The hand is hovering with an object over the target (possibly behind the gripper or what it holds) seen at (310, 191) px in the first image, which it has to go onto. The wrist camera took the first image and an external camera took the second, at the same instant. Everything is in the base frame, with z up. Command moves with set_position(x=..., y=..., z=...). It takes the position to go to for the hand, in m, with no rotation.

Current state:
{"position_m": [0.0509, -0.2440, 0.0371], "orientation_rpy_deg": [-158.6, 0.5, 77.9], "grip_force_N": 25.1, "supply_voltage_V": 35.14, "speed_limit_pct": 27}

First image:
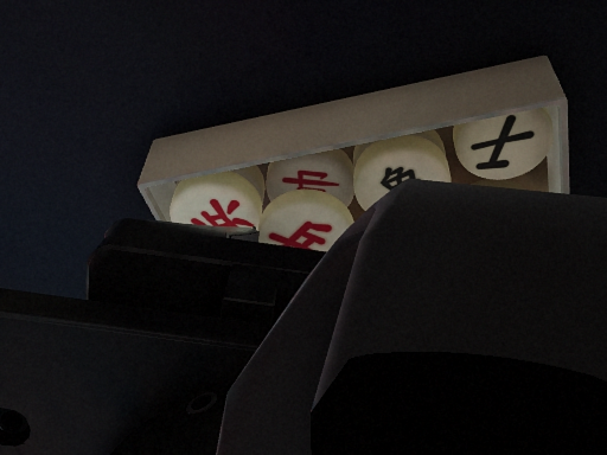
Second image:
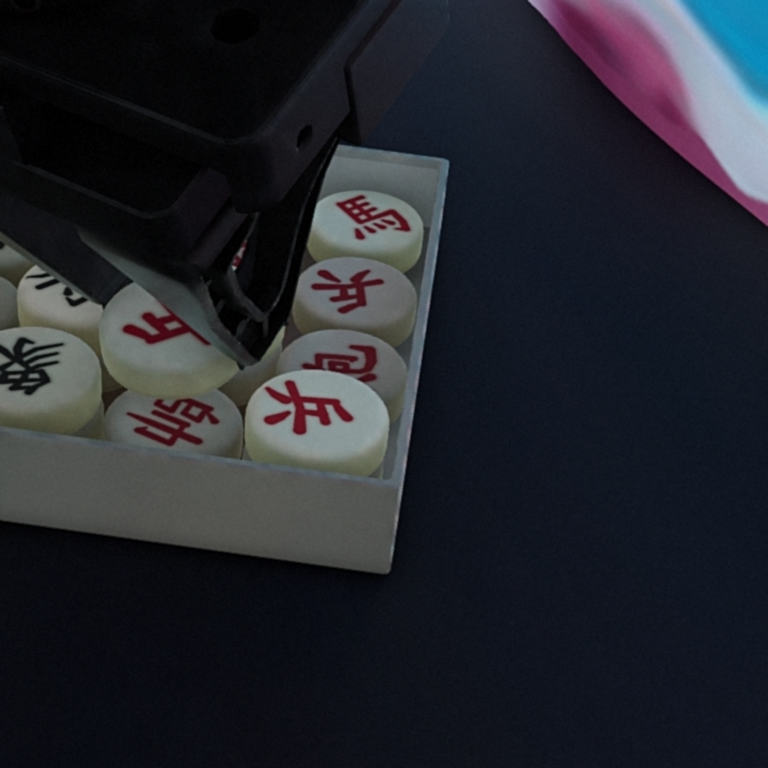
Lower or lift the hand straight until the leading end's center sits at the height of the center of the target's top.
set_position(x=0.0509, y=-0.2440, z=0.0216)
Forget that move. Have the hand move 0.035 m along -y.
set_position(x=0.0509, y=-0.2790, z=0.0371)
